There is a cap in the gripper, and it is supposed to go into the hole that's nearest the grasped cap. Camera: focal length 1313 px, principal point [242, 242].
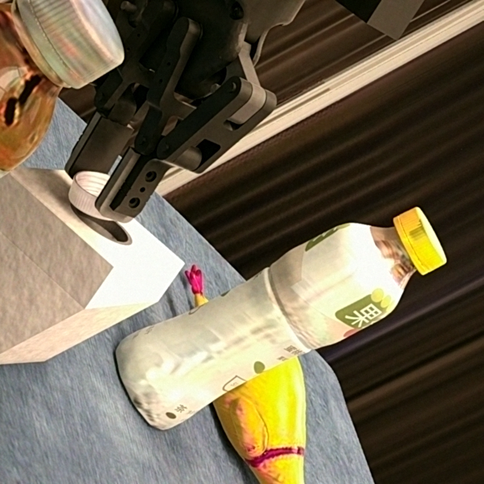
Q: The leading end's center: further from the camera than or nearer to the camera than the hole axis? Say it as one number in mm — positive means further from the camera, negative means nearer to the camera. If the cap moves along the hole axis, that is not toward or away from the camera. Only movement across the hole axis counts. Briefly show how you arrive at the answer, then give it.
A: Leading end at [97, 205], hole at [101, 222]
Gap along the axis ≈ 6.6 mm
Pushed straight in, it lands at [90, 215]
Its miss has a component of 0.4 px nearer to the camera
Scale that way ≈ 0.56 px/mm
Offset = 0.4 / 0.56 = 0.7 mm
Final answer: -0.7
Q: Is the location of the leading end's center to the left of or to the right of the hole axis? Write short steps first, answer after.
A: Leading end at [97, 205], hole at [101, 222]
Gap along the axis ≈ 6.6 mm
Pushed straight in, it lands at [90, 215]
Its miss has a component of 13.4 px to the left
Scale that way ≈ 1.93 px/mm
Offset = 13.4 / 1.93 = 6.9 mm
Final answer: left
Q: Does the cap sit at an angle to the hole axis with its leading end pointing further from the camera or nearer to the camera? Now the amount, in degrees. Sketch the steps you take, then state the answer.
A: If it were straight, the cap would be seen about 74° from end-on
It's seen about 66° from end-on
Its rear end leans 74 - 66 = 8° nearer to the camera, so its leading end points further from the camera
Final answer: further, 8 degrees
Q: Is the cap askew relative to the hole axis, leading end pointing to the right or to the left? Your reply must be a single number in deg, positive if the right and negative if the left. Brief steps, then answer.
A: Leading end at [97, 205]
10 mm back along its center line: [103, 188]
If it were straight, that would be at [107, 190]
The difference has a component of 4.3 px to the left
At about 1.95 px/mm, that's 4.3 / 1.95 = 2.2 mm
Its rear end leans asin(2.2 / 10) = 13° that way, so its leading end points to the right
Final answer: +13
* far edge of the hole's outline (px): [106, 215]
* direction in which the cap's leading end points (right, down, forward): [-0.36, 0.85, 0.39]
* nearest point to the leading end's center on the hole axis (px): [108, 212]
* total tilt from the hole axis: 15 degrees
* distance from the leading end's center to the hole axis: 7.0 mm
